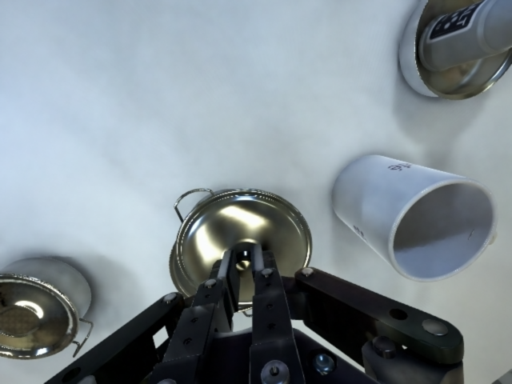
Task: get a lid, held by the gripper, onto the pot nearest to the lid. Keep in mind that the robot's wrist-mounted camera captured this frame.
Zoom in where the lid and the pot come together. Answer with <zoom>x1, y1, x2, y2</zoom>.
<zoom>40, 84, 340, 384</zoom>
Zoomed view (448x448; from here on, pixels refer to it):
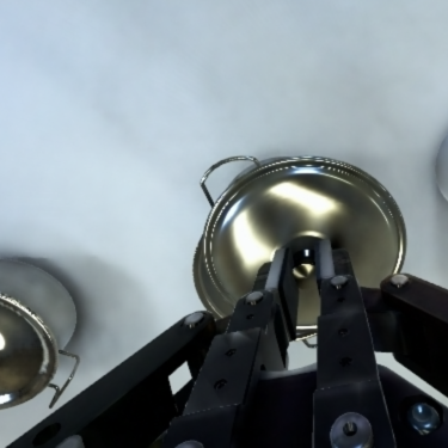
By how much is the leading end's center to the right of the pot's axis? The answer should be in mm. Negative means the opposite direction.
+11.2
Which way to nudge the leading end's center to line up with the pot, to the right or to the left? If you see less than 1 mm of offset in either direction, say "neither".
left
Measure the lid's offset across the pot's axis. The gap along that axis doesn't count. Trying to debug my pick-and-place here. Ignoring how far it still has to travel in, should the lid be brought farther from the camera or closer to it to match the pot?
Farther
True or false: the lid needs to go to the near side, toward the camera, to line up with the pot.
False
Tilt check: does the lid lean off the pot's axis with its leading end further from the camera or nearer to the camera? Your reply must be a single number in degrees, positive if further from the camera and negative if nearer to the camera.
-2
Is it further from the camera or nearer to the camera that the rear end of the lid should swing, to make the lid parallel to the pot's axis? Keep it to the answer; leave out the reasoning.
nearer
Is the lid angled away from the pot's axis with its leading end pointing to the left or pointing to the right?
right
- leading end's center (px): (306, 251)
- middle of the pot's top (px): (285, 272)
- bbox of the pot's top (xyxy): [192, 190, 372, 342]
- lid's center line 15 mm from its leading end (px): (306, 272)
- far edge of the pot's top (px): (290, 342)
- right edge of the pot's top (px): (373, 264)
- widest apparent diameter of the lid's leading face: 204 px
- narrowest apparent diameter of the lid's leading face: 173 px
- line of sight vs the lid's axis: 35 degrees
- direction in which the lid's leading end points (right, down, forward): [-0.06, -0.34, 0.94]
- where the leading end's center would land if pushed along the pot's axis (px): (304, 236)
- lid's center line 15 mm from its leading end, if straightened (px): (308, 271)
